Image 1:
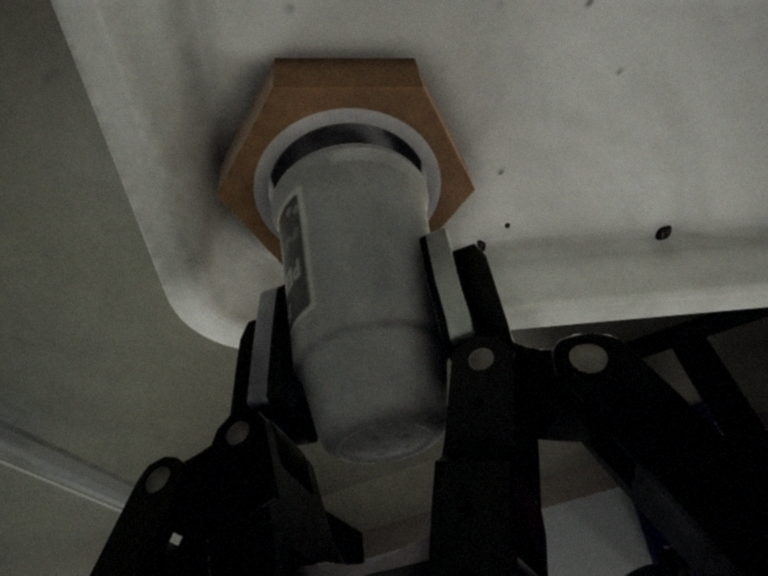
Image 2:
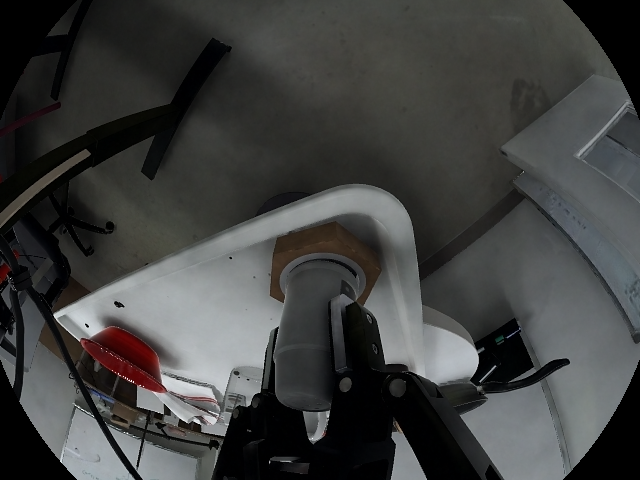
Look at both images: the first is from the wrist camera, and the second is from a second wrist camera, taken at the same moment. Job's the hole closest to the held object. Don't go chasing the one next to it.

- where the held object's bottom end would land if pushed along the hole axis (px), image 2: (321, 284)
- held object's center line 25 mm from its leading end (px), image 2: (318, 320)
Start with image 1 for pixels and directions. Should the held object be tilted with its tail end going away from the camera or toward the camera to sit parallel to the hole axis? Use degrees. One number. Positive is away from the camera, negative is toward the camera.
-6.9
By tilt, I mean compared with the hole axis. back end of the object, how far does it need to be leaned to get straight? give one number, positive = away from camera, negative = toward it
-6.9°
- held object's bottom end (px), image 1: (350, 204)
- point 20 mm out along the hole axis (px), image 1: (353, 238)
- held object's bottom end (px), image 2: (321, 289)
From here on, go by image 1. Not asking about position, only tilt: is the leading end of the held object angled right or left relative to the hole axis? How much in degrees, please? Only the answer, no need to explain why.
left, 2.0°
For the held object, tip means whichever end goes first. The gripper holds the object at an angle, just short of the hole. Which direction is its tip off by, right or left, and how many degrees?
Left, 2.0 degrees
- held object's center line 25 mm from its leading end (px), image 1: (360, 271)
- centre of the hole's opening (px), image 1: (348, 193)
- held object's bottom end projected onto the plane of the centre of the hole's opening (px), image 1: (349, 196)
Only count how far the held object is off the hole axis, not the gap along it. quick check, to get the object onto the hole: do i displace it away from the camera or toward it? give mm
toward the camera, 1.1 mm
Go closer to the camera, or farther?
Closer.
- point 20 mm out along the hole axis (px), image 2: (322, 311)
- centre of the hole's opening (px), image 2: (322, 285)
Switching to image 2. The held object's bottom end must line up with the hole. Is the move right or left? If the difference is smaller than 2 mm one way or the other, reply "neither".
neither
